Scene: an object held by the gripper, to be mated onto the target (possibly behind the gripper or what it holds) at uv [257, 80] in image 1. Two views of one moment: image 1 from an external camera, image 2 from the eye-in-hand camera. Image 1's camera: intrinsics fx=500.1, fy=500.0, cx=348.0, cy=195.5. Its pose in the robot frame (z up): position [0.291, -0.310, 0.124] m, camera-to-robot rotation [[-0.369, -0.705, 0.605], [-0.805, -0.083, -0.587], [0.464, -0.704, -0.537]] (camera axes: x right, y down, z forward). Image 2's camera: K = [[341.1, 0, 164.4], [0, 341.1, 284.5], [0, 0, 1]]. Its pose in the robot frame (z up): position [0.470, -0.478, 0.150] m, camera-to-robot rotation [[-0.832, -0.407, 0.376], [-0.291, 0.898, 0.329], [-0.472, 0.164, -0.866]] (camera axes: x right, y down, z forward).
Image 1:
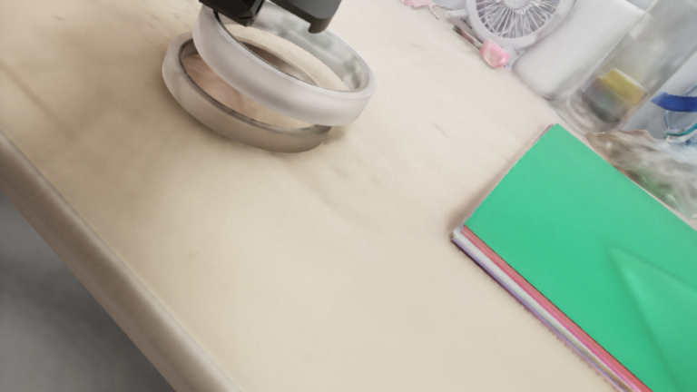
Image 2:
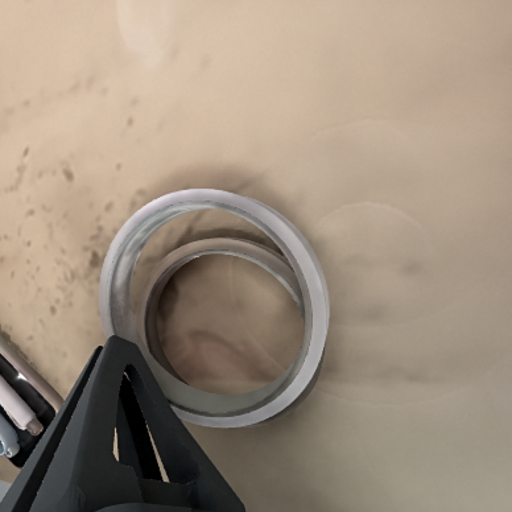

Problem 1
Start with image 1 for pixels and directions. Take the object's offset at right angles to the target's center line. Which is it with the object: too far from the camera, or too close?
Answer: Too far from the camera, 13 mm.
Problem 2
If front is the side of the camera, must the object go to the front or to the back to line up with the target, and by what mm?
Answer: To the front, 13 mm.
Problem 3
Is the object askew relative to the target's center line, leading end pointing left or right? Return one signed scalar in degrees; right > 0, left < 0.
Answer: 0
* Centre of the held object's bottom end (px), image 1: (282, 68)
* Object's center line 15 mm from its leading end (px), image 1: (294, 43)
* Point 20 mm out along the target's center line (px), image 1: (273, 45)
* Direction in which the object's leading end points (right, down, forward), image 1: [-0.47, 0.71, 0.53]
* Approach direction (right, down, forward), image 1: [-0.46, 0.70, 0.54]
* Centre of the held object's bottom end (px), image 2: (209, 304)
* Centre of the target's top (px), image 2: (217, 336)
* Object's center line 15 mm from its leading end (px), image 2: (195, 312)
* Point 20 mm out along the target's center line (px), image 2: (200, 351)
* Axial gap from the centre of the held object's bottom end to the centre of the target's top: 0.6 cm
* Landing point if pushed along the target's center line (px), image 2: (213, 301)
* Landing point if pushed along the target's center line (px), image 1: (278, 78)
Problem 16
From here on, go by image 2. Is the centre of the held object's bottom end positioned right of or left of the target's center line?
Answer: Left
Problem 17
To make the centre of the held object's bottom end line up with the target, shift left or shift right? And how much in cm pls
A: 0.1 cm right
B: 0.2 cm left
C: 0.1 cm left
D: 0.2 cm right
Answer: D
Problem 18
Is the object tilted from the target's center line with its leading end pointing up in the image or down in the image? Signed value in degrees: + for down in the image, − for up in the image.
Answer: 1
